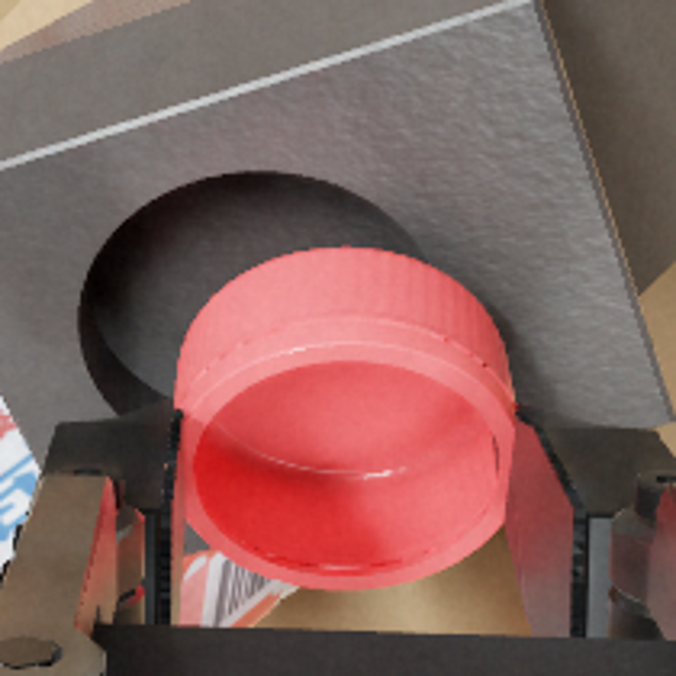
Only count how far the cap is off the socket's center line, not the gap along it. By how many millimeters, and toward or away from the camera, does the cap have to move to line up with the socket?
2.8 mm toward the camera.
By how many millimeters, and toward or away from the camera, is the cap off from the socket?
2.8 mm away from the camera.
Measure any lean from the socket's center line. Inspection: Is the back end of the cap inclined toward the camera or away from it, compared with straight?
The back end is inclined 7.2° away from the camera.
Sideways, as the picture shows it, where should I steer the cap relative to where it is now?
Further left
